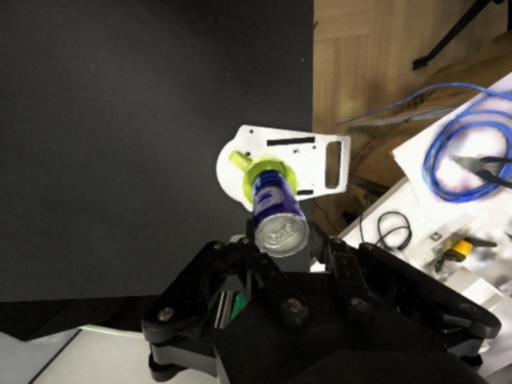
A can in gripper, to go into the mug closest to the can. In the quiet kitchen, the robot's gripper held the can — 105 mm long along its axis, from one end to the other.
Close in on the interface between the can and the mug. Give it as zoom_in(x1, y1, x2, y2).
zoom_in(210, 140, 330, 260)
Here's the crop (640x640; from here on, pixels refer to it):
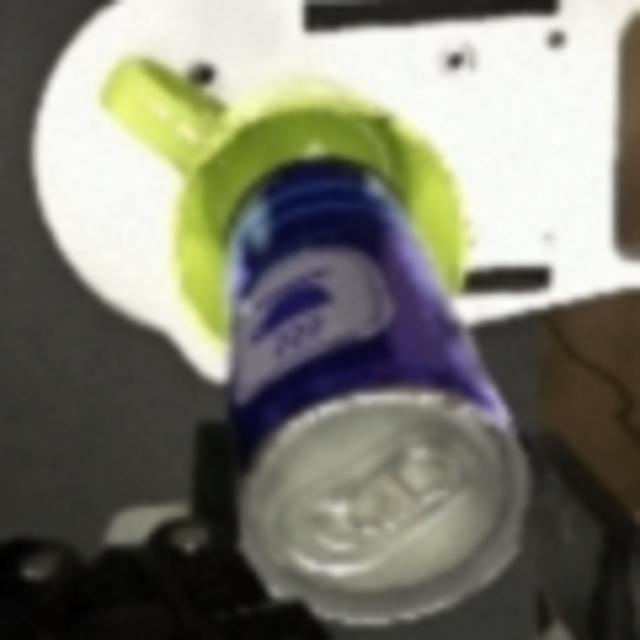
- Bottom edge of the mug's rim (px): [315, 380]
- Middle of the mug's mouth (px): [318, 249]
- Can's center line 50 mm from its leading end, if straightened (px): [331, 303]
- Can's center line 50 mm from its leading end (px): [342, 345]
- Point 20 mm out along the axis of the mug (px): [323, 269]
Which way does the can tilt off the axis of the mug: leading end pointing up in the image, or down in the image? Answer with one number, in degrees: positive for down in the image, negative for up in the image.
-12
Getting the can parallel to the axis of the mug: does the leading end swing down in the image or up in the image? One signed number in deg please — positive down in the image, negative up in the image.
12
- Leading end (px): [319, 245]
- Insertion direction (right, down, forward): [0.02, -0.29, 0.96]
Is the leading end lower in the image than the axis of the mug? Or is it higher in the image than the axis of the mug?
Higher
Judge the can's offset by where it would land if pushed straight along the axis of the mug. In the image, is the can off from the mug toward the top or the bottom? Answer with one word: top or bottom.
top
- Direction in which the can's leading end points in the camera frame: [-0.03, -0.47, 0.88]
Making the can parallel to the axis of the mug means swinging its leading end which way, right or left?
Right
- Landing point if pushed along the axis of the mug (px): [316, 235]
